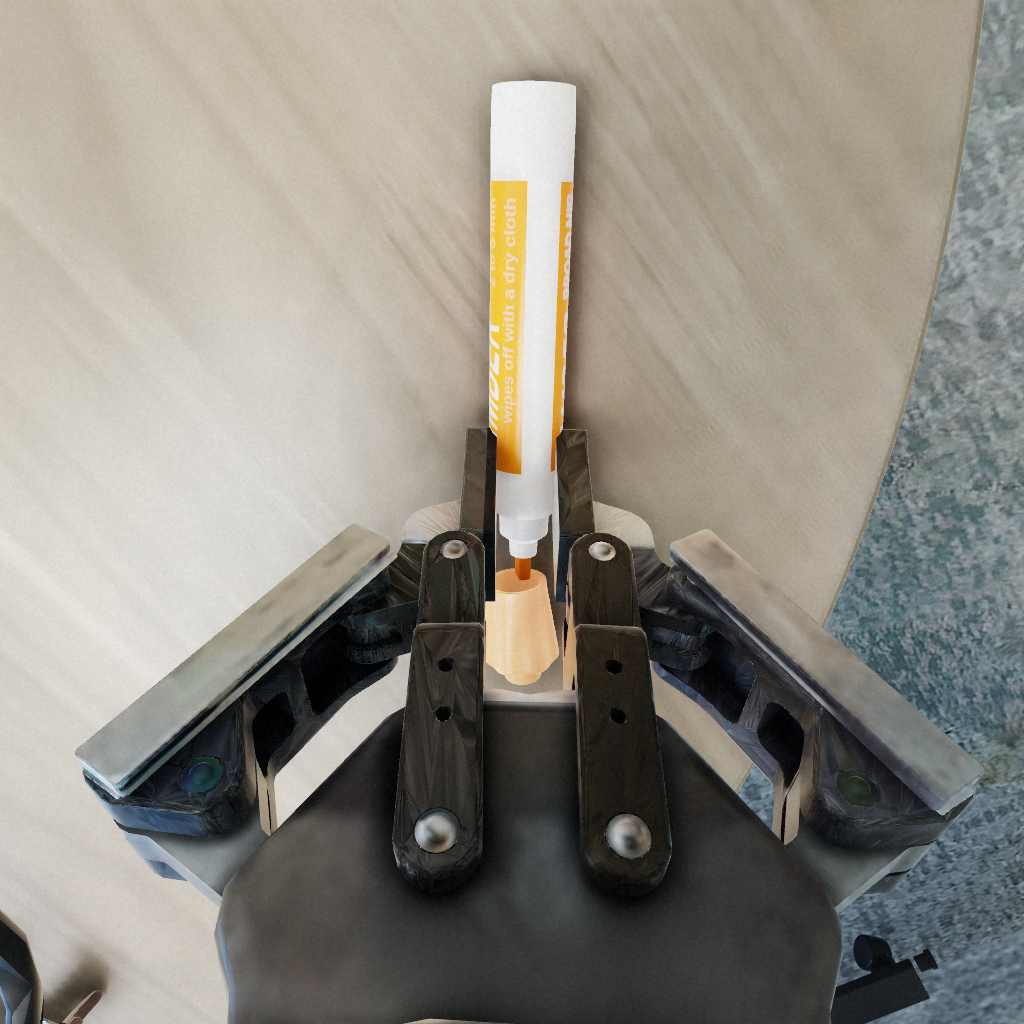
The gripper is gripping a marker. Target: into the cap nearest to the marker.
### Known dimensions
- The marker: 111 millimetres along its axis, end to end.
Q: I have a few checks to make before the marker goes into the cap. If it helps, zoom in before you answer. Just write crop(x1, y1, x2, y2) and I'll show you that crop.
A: crop(430, 480, 570, 620)
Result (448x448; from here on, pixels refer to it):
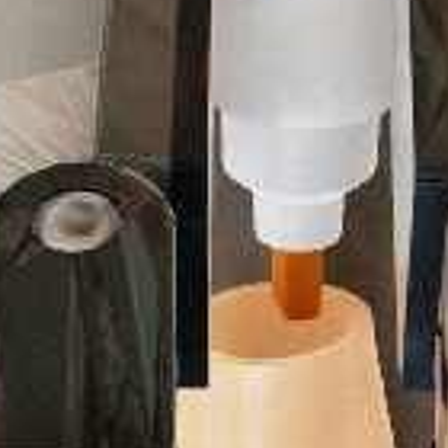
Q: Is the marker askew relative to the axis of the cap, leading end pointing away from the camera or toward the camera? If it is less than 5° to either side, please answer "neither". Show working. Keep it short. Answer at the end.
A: If it were straight, the marker would be seen about 65° from end-on
It's seen about 62° from end-on
Its back end leans 65 - 62 = 3° toward the camera, so its leading end points away from the camera
=> neither
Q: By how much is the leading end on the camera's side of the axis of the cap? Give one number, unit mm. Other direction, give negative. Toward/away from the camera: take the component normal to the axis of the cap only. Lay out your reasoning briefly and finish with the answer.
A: Leading end at (296, 310), cap at (274, 321)
Gap along the axis ≈ 0.6 mm
Pushed straight in, it lands at (296, 317)
Its miss has a component of 2.3 px away from the camera
Scale that way ≈ 5.25 px/mm
Offset = 2.3 / 5.25 = 0.4 mm
=> -0.4
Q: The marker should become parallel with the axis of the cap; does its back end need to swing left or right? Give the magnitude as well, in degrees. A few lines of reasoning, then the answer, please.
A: Leading end at (296, 310)
20 mm back along its center line: (301, 81)
If it were straight, that would be at (278, 77)
The difference has a component of 22.9 px right
At about 12.86 px/mm, that's 22.9 / 12.86 = 1.8 mm
Its back end leans asin(1.8 / 20) = 5° that way, so its leading end points left
=> left, 5°
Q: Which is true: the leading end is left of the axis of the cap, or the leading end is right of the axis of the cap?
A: right
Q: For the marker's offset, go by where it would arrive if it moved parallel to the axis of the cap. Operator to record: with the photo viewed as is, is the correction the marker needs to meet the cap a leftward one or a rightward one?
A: Leftward
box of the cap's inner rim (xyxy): [195, 288, 353, 356]
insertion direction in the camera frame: [0.08, 0.94, 0.34]
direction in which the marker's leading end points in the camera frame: [-0.01, 0.92, 0.39]
